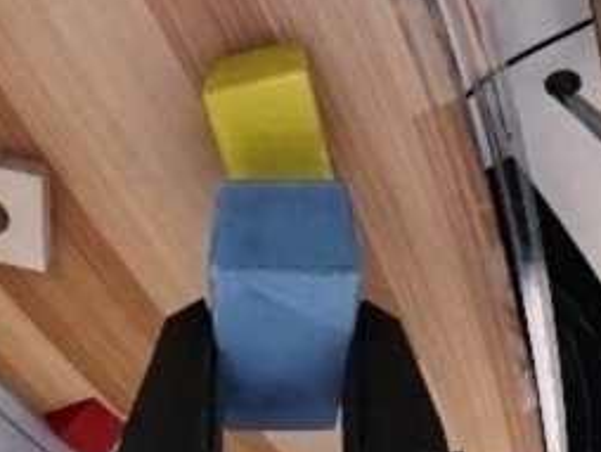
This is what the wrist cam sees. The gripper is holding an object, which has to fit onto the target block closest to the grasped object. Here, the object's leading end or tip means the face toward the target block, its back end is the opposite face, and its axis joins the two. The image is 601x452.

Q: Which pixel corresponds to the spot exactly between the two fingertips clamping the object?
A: (281, 327)
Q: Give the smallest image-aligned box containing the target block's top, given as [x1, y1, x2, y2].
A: [199, 67, 348, 268]
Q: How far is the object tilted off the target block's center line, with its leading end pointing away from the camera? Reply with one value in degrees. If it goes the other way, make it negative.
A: -5
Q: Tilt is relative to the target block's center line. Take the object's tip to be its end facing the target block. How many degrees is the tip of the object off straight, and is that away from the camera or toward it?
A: 5°, toward the camera
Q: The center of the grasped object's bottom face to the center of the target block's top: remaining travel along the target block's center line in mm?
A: 27 mm
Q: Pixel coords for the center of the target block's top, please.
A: (279, 178)
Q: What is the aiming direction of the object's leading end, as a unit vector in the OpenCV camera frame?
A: [-0.01, -0.62, 0.78]
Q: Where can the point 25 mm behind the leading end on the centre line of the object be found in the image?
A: (282, 351)
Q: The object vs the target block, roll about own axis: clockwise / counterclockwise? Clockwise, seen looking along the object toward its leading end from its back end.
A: Clockwise
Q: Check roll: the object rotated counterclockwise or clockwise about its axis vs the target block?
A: Clockwise
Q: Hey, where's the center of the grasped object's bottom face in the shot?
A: (280, 273)
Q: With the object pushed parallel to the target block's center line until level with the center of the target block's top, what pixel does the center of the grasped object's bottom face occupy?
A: (279, 215)
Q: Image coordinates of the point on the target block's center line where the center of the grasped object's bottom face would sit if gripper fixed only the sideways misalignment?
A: (281, 234)
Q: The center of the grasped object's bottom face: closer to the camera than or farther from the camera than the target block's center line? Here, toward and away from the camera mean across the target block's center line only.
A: Farther
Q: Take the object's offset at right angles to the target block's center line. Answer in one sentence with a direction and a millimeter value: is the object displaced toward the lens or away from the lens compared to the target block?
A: It is displaced 13 mm away from the lens.
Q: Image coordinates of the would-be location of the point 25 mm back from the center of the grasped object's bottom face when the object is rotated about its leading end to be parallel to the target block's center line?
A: (282, 345)
